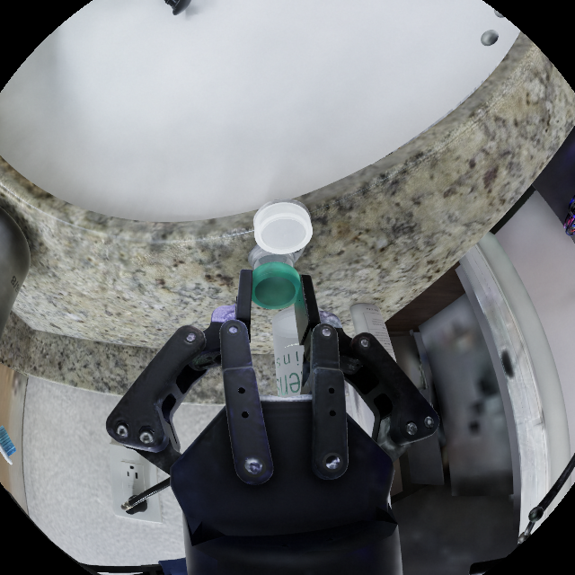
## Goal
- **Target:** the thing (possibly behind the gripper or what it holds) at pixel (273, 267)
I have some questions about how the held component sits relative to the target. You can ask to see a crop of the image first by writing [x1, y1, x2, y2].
[210, 210, 310, 310]
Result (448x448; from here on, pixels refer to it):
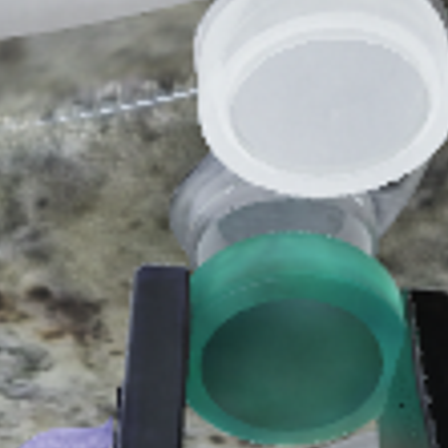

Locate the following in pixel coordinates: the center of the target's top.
(284, 256)

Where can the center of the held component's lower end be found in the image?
(289, 322)

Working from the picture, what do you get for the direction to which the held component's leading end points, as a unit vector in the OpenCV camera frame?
[-0.08, -0.68, 0.73]

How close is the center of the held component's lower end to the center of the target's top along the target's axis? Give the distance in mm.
11.2 mm

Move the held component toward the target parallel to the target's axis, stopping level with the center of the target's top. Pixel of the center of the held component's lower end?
(284, 256)

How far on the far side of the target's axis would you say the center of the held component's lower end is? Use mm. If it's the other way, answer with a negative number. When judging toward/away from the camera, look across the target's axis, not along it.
-0.1

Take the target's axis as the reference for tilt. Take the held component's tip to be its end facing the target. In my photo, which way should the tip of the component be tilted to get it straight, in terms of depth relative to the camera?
Toward the camera

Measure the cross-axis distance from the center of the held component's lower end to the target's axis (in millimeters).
0.1 mm
